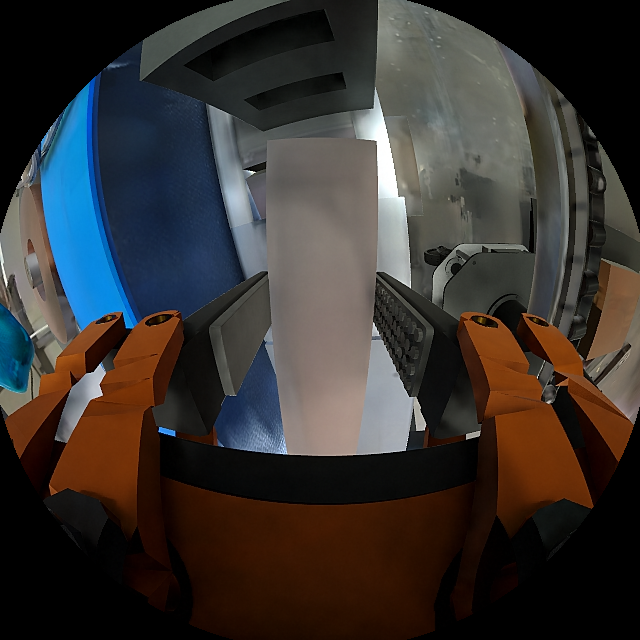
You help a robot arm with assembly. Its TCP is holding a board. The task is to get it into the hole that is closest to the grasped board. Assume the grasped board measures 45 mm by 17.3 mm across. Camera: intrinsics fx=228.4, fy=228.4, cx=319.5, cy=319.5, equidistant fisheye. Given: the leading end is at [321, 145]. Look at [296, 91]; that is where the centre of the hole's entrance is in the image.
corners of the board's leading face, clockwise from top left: [267, 140], [376, 140], [368, 154], [274, 154]
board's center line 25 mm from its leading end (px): [322, 196]
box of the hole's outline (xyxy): [243, 72, 346, 110]
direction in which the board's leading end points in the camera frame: [0.00, -0.94, -0.34]
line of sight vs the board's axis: 66.2 degrees
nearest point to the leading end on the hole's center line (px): [308, 148]
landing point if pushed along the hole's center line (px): [309, 86]
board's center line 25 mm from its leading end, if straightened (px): [331, 196]
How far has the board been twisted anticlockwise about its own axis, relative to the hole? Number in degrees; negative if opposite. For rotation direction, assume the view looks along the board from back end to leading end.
-11.4
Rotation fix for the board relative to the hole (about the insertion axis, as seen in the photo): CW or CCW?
CCW
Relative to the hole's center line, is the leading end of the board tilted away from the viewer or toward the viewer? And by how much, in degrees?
8.0 degrees away
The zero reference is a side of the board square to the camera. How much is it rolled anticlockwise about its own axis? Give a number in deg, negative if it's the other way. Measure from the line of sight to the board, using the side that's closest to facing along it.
-0.4
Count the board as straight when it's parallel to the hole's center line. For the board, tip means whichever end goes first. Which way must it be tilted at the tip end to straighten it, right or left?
left
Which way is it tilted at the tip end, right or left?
right
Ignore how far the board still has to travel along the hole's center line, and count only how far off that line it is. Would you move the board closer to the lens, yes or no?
No
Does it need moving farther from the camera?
Yes.
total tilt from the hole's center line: 12.3 degrees
